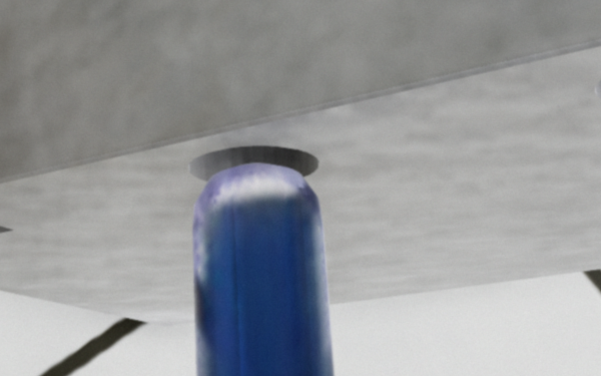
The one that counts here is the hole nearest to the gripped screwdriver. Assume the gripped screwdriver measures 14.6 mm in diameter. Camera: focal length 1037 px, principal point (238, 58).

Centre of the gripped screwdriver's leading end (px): (254, 172)
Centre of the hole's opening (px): (253, 167)
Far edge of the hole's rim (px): (254, 185)
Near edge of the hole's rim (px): (252, 145)
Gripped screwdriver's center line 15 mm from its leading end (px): (261, 303)
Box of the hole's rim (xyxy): [188, 145, 318, 185]
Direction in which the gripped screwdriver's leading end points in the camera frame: [-0.04, -0.89, 0.46]
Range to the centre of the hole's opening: 12.9 cm

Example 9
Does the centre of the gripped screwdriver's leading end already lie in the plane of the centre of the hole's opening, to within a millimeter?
No
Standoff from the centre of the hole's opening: 3.5 mm
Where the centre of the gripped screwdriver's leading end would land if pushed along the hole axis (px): (253, 143)
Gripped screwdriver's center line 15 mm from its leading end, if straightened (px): (259, 305)

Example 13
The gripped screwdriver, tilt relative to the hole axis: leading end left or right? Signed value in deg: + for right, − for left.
-1

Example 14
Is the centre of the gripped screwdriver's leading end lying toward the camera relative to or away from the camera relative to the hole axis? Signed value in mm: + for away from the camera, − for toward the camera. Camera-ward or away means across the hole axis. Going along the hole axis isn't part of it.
-9.2

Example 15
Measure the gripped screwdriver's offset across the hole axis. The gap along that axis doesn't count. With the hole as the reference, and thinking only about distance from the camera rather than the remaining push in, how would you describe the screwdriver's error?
Closer to the camera than the target

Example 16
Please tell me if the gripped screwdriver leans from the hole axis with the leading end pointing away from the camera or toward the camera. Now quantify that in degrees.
4° away
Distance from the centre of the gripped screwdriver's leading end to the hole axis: 9.2 mm
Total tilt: 4°
